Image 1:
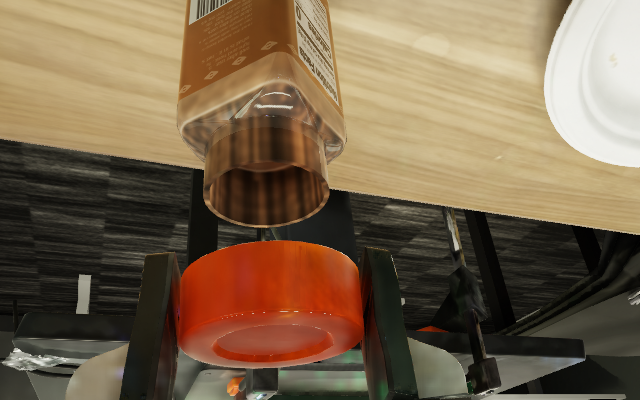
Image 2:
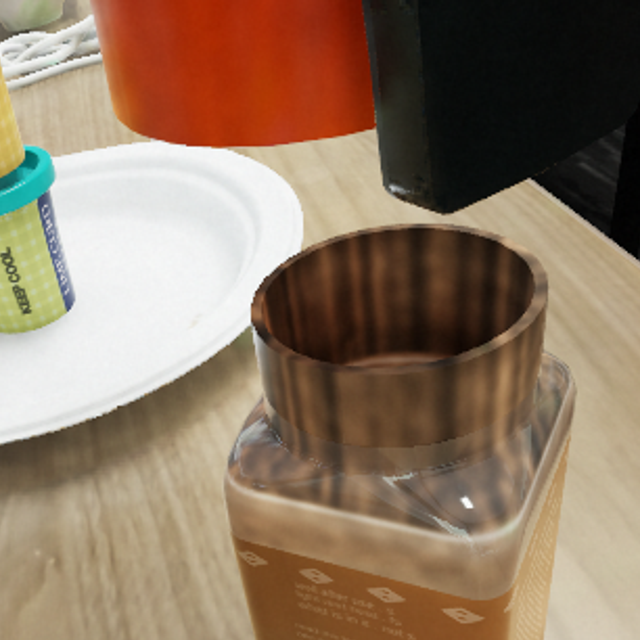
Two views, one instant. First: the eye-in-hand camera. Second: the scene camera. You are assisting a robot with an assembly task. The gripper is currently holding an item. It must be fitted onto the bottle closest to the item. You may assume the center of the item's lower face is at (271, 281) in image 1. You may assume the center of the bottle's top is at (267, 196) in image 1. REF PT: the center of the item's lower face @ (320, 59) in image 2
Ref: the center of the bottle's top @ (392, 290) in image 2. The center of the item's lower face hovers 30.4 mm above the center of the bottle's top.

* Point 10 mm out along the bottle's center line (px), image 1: (268, 226)
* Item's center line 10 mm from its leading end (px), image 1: (272, 319)
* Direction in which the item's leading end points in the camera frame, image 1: [-0.08, -0.84, 0.53]
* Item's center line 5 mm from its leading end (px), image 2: (315, 6)
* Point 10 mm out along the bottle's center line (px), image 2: (389, 217)
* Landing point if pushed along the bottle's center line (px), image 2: (340, 313)
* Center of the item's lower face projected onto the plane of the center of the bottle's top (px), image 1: (267, 181)

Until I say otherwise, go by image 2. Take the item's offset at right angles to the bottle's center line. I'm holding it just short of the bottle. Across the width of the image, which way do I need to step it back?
To the right.

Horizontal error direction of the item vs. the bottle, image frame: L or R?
L

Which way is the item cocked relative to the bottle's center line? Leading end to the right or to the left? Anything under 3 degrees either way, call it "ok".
ok

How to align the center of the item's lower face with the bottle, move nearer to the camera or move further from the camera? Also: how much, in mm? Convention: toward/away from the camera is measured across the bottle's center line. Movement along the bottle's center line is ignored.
4.1 mm further

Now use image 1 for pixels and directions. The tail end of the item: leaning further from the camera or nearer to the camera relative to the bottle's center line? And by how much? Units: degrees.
0 degrees

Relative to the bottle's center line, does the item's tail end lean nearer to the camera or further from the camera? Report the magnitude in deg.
0 degrees
